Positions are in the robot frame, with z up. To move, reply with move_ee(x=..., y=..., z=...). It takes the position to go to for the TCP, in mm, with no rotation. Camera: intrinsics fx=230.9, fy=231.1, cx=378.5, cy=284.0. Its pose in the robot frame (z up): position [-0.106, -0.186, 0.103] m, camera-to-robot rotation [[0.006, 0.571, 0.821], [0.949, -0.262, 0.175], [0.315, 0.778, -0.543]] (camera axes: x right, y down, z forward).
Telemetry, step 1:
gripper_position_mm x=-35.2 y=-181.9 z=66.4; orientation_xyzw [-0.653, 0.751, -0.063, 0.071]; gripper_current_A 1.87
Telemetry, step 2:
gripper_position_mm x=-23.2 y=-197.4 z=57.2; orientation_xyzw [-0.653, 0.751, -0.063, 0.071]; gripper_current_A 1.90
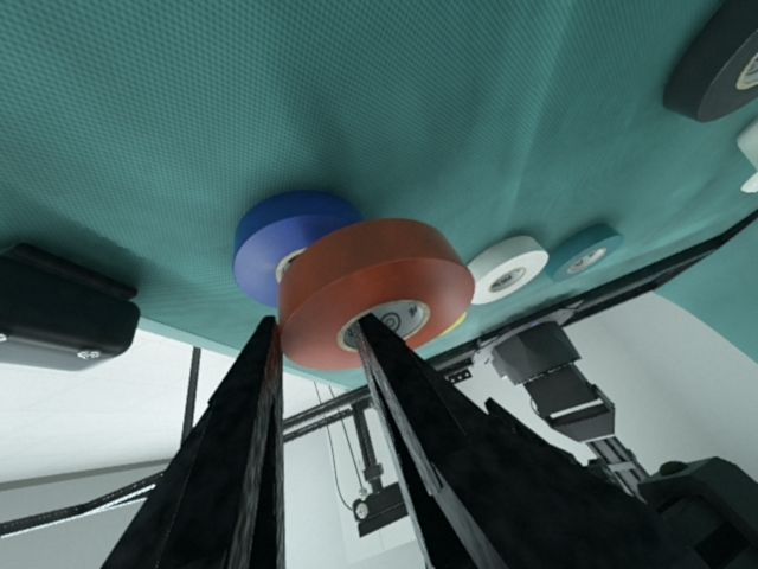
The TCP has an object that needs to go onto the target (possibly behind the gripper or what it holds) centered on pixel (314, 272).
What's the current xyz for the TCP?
x=-23.2 y=-197.4 z=57.2
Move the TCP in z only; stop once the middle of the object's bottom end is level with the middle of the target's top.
move_ee(x=-23.2, y=-197.4, z=28.5)
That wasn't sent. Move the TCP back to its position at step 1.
move_ee(x=-35.2, y=-181.9, z=66.4)
